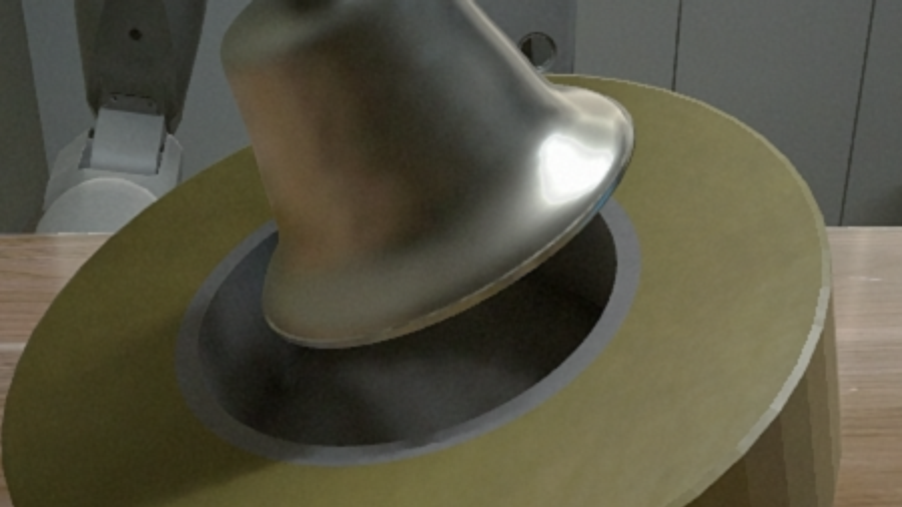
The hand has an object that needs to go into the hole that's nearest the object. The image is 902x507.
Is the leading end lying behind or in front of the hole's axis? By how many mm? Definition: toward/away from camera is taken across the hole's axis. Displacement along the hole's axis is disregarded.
4.7 mm behind
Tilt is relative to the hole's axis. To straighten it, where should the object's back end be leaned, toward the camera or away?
It should be leaned toward the camera.
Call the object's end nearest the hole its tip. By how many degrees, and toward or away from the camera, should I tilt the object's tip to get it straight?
10 degrees, away from the camera.
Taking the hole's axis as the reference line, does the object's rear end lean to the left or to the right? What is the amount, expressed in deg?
11° left
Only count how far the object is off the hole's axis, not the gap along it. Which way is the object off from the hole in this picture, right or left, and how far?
Right, 12.0 mm
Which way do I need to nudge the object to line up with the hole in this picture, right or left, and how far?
Left, 12.0 mm
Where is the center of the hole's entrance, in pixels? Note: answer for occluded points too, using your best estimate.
(404, 290)
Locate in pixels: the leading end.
(446, 215)
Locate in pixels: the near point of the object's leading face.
(474, 309)
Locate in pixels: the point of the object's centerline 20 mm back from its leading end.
(396, 126)
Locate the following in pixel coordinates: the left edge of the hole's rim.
(197, 356)
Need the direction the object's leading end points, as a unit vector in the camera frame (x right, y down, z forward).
[0.42, 0.75, 0.51]
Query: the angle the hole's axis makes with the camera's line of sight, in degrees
54
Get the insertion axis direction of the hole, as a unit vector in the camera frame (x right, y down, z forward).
[0.20, 0.73, 0.65]
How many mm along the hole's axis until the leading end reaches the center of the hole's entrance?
10.2 mm
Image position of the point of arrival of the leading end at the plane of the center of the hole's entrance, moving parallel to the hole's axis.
(459, 258)
